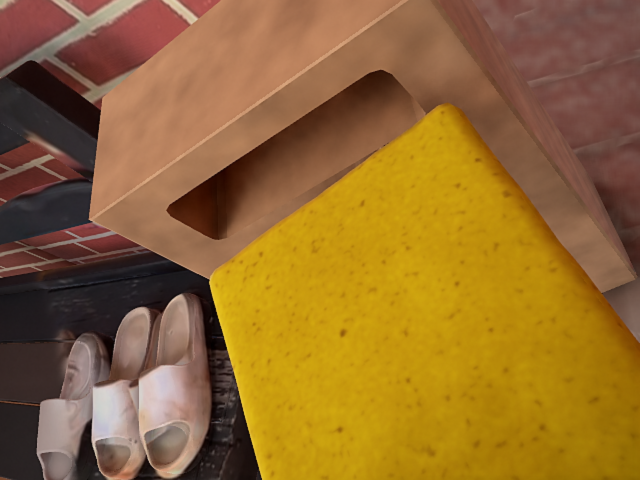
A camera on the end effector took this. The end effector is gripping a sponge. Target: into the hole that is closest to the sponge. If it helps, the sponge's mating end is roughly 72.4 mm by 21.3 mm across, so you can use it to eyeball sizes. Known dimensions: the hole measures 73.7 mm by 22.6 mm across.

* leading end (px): [339, 207]
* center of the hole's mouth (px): [288, 166]
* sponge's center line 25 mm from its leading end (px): [377, 285]
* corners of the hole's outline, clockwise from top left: [160, 210], [382, 63], [431, 117], [218, 243]
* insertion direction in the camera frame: [-0.12, -0.81, 0.57]
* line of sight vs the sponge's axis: 50 degrees
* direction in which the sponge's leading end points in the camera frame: [-0.32, -0.72, 0.62]
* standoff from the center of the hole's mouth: 17.8 mm
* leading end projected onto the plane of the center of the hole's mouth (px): [329, 153]
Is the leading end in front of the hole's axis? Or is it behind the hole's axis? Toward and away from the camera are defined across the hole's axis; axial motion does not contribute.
in front
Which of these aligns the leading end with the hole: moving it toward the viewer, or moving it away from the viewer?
away
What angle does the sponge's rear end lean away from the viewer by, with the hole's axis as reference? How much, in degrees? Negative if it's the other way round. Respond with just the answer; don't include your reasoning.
-4
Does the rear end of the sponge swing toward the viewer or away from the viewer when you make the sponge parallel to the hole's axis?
away
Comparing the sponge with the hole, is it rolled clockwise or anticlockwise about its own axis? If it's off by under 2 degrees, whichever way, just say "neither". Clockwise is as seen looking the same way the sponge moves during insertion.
clockwise
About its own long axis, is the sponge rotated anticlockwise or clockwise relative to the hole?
clockwise
